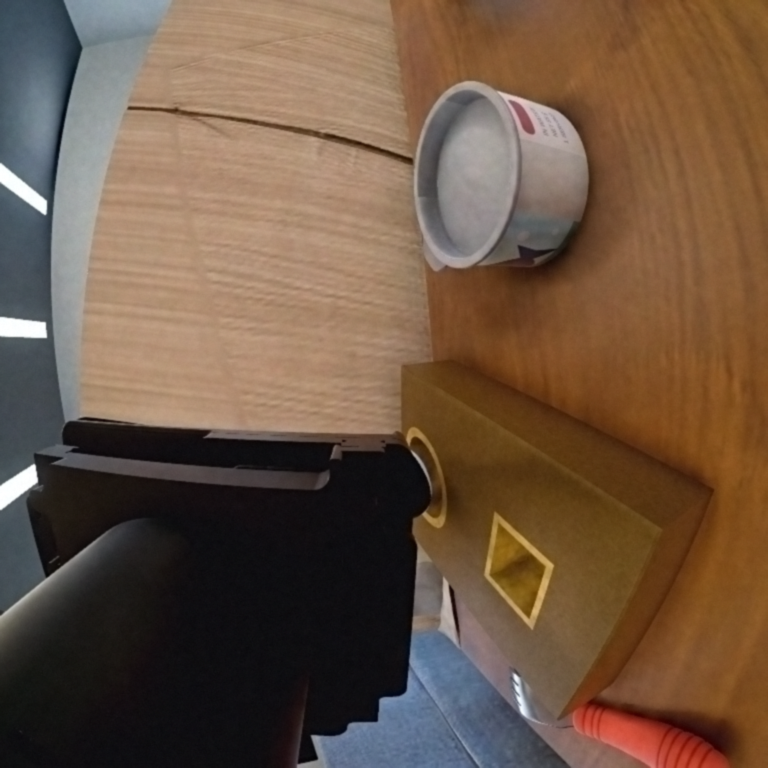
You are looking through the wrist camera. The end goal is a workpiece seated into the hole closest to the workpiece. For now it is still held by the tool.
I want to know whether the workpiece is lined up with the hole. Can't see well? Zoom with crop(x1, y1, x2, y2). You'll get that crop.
crop(330, 390, 490, 550)
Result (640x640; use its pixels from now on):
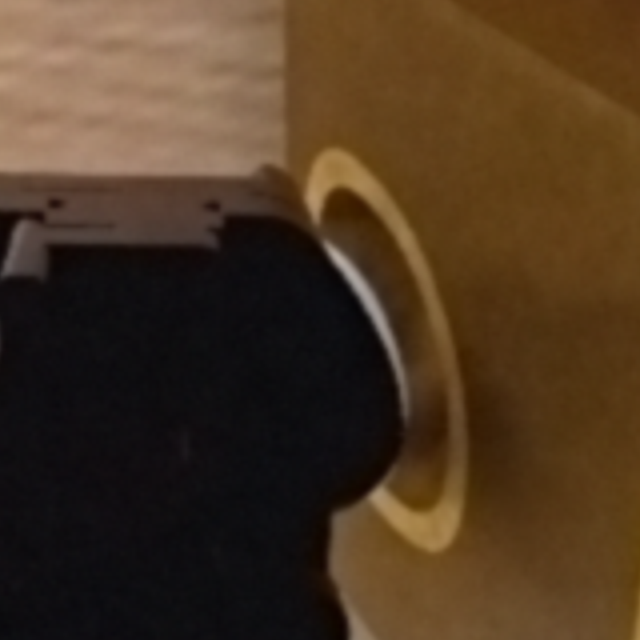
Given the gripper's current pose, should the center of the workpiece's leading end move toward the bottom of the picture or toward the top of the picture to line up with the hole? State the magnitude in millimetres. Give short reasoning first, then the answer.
Leading end at (322, 359), hole at (378, 349)
Gap along the axis ≈ 7.2 mm
Pushed straight in, it lands at (377, 346)
Its miss has a component of 2.7 px toward the top of the picture
Scale that way ≈ 8.29 px/mm
Offset = 2.7 / 8.29 = 0.3 mm
Answer: down, 0.3 mm
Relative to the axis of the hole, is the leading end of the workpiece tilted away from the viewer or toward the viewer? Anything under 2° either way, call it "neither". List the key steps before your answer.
If it were straight, the workpiece would be seen about 69° from end-on
It's seen about 49° from end-on
Its rear end leans 69 - 49 = 20° toward the viewer, so its leading end points away from the viewer
Answer: away
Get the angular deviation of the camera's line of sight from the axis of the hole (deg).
67°
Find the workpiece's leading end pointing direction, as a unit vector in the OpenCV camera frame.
[0.78, -0.04, 0.63]
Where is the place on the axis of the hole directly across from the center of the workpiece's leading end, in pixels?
(323, 362)
